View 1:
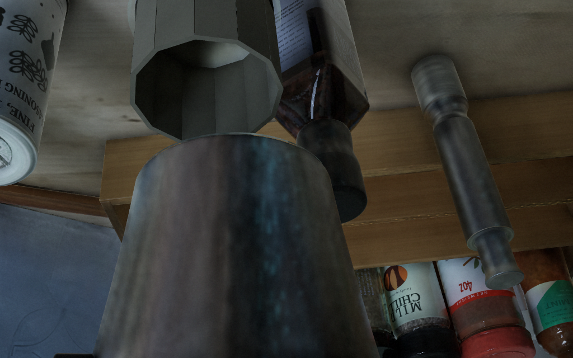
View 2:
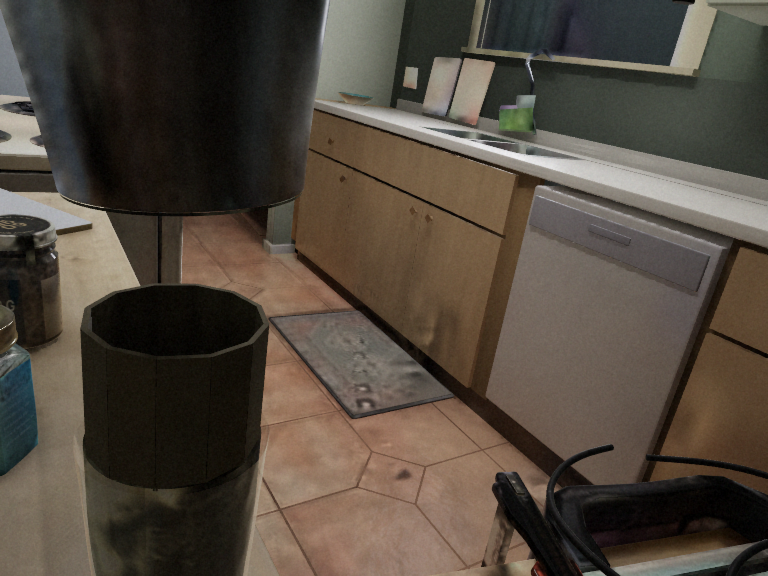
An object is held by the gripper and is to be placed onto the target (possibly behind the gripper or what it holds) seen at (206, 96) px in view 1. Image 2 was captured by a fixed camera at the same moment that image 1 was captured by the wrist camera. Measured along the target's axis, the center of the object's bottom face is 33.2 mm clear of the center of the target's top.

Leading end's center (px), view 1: (234, 191)
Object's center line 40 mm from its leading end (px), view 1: (235, 351)
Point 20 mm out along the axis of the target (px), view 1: (207, 150)
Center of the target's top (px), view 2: (179, 315)
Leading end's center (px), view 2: (188, 187)
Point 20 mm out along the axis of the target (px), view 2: (181, 237)
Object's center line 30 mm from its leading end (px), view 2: (177, 32)
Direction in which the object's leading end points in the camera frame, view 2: [-0.06, 0.93, 0.37]
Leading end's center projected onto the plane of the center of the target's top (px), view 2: (184, 327)
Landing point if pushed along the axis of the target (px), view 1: (229, 96)
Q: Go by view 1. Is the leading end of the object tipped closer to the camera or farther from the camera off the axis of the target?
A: Closer
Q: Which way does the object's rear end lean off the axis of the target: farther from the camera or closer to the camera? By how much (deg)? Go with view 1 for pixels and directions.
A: Farther, 4.8°
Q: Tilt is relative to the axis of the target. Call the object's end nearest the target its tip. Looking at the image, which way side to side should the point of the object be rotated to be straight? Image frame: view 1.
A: Left
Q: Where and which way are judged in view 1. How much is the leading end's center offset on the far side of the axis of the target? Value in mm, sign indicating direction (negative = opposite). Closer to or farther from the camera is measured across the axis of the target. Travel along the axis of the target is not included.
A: 0.3
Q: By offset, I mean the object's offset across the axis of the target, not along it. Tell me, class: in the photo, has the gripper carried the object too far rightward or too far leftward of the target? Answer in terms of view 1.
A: It has carried it too far rightward.
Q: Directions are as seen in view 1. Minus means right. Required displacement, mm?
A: 6.2 mm
